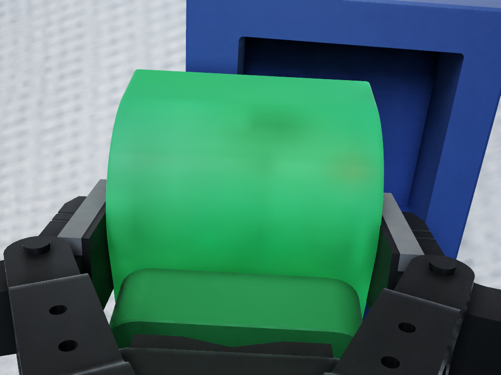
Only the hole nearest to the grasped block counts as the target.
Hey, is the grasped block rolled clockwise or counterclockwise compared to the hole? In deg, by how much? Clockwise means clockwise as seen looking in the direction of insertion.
counterclockwise, 1°
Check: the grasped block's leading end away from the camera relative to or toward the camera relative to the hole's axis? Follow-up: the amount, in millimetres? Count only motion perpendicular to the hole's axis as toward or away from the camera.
away, 2.2 mm
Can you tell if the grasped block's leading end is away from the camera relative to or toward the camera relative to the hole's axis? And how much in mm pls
away, 2.2 mm
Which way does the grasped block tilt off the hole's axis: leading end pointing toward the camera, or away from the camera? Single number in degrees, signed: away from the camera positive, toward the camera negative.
-8
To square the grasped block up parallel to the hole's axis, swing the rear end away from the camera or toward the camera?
toward
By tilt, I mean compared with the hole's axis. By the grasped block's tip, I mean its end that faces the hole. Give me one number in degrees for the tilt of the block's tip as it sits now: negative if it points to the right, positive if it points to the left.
+2°
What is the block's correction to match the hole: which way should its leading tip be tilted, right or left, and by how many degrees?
Right, 2 degrees
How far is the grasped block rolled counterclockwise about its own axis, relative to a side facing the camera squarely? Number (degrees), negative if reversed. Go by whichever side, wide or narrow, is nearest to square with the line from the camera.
1
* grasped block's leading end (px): (247, 173)
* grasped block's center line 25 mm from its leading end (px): (243, 227)
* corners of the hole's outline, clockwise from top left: (238, 36), (464, 53), (420, 243), (229, 226)
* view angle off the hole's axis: 24°
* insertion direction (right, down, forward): [0.07, -0.46, 0.89]
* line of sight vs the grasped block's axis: 34°
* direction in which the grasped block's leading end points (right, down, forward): [0.03, -0.57, 0.82]
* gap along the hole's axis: 14.7 mm
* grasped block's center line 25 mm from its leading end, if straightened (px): (239, 216)
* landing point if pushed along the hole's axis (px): (251, 153)
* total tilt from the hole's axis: 8°
